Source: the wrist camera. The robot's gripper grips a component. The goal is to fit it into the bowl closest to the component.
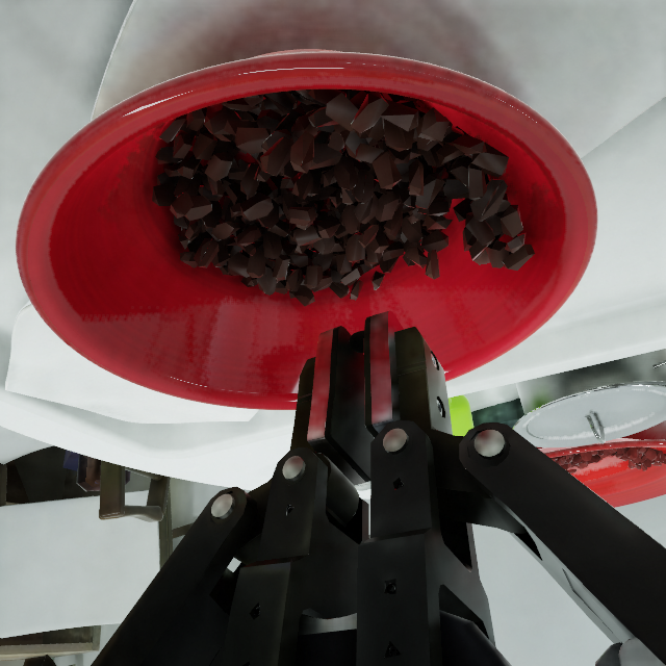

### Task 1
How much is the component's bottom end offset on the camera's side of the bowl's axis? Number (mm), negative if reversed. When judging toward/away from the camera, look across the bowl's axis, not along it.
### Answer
11.7
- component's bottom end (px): (367, 335)
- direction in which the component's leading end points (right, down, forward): [-0.07, -0.86, 0.51]
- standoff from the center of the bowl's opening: 19.3 mm
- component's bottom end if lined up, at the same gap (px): (325, 359)
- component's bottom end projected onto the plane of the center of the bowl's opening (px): (360, 277)
